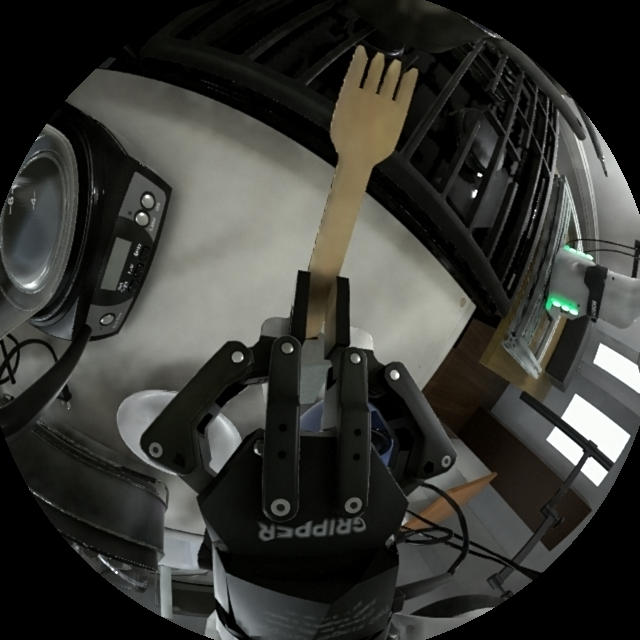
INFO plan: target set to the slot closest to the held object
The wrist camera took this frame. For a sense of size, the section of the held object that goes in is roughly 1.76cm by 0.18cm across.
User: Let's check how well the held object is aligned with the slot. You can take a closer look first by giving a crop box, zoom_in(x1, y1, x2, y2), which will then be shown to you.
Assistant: zoom_in(250, 270, 350, 370)
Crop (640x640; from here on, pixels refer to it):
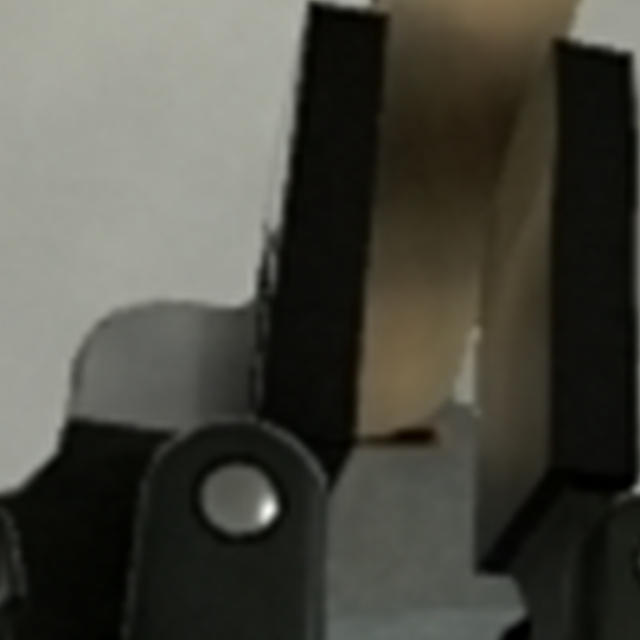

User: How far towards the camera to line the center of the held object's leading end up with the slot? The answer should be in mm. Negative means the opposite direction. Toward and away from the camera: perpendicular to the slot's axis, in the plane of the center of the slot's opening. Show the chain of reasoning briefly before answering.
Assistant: Leading end at (355, 431), slot at (354, 436)
Gap along the axis ≈ 0.7 mm
Pushed straight in, it lands at (354, 435)
Its miss has a component of 1.1 px farther from the camera
Scale that way ≈ 7.05 px/mm
Offset = 1.1 / 7.05 = 0.2 mm
Answer: +0.2

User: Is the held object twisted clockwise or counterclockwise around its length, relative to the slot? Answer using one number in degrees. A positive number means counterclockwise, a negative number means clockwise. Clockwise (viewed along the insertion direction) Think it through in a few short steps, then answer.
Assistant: Across its leading end, its midline runs from (308, 429) to (401, 432)
Matched to the slot, that would run from (309, 431) to (400, 430)
So it's rolled about 3° clockwise
Answer: -3

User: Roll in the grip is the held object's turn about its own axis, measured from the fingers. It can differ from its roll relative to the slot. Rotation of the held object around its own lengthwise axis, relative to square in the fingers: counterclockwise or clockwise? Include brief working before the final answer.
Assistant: Across its leading end, its midline runs from (308, 429) to (401, 432)
Square in the fingers, that would run from (308, 424) to (401, 437)
So it's rolled about 9° counterclockwise
Answer: counterclockwise

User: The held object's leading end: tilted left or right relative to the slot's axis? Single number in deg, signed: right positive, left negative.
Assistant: +1

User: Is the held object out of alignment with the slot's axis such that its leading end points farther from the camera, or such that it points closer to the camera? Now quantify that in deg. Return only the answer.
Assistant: farther, 1 degree

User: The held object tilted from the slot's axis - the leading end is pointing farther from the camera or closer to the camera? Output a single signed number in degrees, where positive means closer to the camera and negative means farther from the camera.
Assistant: -1
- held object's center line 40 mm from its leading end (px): (440, 130)
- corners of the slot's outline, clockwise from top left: (265, 426), (435, 426), (441, 446), (268, 446)
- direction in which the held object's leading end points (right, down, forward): [-0.23, 0.69, 0.68]
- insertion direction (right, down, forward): [-0.24, 0.70, 0.67]
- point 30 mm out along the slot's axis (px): (419, 220)
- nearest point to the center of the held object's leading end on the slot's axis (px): (355, 432)
